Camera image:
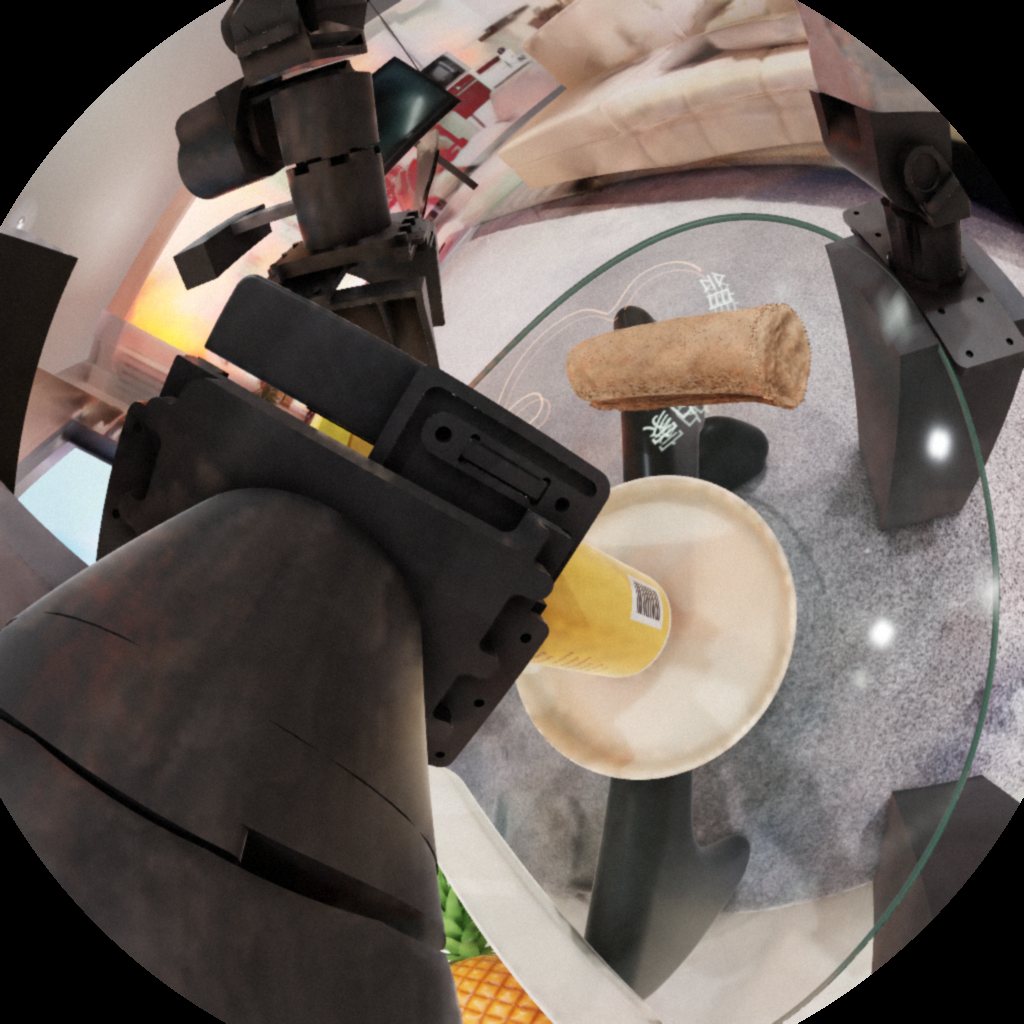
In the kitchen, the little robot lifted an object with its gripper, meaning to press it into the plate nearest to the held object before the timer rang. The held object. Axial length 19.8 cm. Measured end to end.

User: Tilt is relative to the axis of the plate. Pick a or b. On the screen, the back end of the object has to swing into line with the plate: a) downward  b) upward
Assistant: a
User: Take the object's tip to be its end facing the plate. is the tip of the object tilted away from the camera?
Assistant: no
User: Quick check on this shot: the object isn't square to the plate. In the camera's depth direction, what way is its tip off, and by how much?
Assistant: Toward the camera, 4.9°
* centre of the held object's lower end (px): (624, 624)
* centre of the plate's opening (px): (629, 621)
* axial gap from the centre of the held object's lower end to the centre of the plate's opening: 4.5 mm
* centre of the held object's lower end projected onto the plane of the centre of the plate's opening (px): (627, 625)
